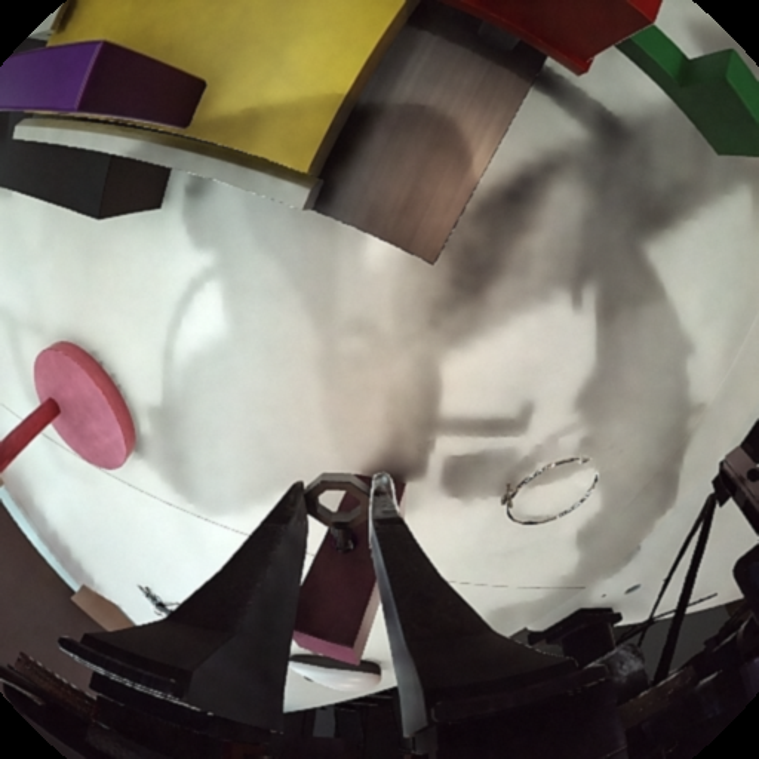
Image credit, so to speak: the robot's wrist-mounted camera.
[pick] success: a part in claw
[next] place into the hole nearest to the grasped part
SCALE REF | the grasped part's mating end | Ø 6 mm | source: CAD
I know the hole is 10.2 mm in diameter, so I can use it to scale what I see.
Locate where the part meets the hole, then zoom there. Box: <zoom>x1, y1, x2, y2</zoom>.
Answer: <zoom>290, 480, 440, 630</zoom>
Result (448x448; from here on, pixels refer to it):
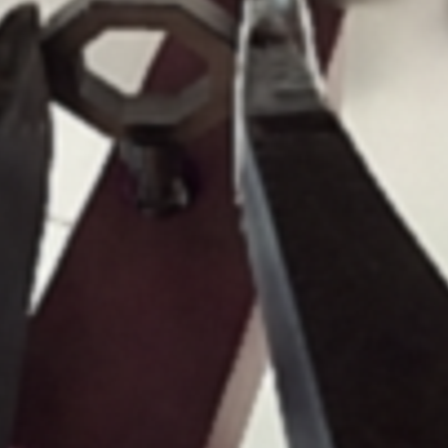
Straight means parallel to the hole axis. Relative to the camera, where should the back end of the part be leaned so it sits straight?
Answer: Toward the camera
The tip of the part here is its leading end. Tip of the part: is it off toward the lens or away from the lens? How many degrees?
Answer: Toward the lens, 6°
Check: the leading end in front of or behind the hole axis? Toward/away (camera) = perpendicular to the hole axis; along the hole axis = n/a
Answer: in front
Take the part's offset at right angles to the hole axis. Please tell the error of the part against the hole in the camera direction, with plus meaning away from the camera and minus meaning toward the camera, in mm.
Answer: -7 mm
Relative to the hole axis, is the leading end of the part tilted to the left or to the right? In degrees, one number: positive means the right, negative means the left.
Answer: -2
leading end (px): [162, 212]
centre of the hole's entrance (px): [162, 181]
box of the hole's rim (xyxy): [123, 150, 201, 213]
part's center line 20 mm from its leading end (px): [148, 102]
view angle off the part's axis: 38 deg
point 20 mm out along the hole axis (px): [146, 89]
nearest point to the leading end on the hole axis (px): [159, 164]
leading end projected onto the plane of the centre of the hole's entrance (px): [165, 228]
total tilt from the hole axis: 7 deg
